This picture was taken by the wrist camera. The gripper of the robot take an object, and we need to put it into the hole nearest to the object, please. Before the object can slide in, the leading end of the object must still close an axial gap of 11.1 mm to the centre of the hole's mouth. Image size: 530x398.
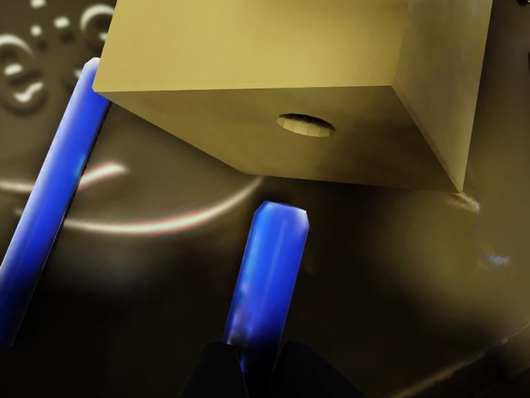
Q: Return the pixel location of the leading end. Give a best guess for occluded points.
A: [286, 203]
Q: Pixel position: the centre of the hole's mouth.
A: [305, 125]
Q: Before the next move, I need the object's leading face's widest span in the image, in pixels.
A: 52 px
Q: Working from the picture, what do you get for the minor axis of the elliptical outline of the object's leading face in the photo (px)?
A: 1 px
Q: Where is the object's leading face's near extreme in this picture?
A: [285, 203]
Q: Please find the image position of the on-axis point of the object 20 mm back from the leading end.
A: [246, 362]
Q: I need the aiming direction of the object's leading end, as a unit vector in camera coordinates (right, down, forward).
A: [0.24, -0.97, 0.00]
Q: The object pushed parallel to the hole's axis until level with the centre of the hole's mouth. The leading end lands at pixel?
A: [304, 118]
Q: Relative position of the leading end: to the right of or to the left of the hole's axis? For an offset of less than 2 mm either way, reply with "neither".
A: neither
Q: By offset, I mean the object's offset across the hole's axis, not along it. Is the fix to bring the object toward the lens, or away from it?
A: Away from the lens, 2.9 mm.
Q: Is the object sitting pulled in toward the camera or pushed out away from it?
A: Pulled in toward the camera, 2.9 mm.
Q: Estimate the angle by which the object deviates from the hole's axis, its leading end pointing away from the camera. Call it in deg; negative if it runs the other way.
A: -9
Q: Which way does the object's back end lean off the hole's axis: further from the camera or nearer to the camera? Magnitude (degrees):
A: Further, 9°
